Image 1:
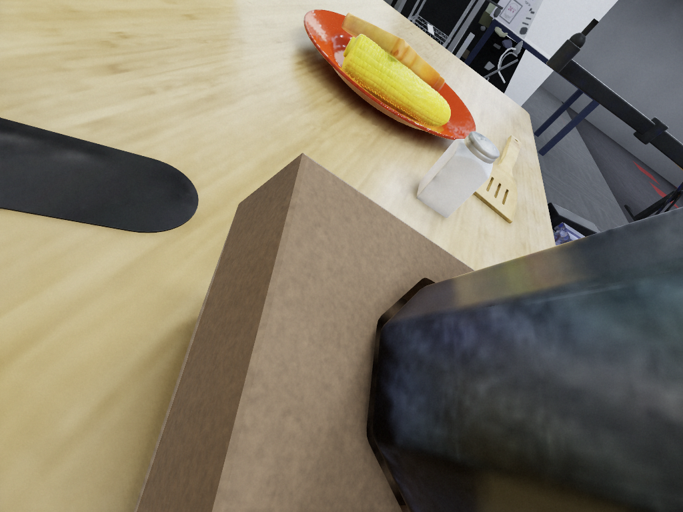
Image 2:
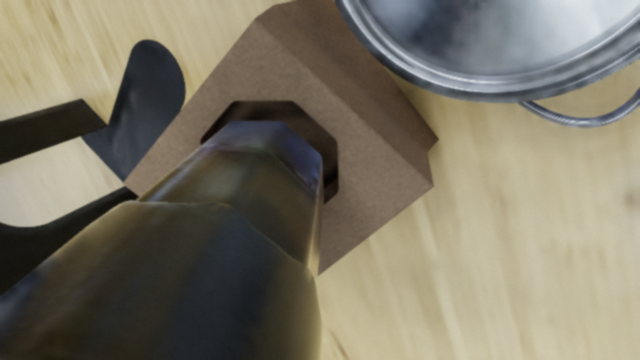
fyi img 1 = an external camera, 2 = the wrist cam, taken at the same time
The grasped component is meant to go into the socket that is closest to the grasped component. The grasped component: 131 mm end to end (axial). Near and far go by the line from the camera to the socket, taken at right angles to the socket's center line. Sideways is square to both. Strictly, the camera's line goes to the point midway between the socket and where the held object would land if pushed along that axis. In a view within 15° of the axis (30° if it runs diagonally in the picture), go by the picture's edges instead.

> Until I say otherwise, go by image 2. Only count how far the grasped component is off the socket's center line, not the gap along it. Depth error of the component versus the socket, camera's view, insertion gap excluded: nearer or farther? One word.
farther
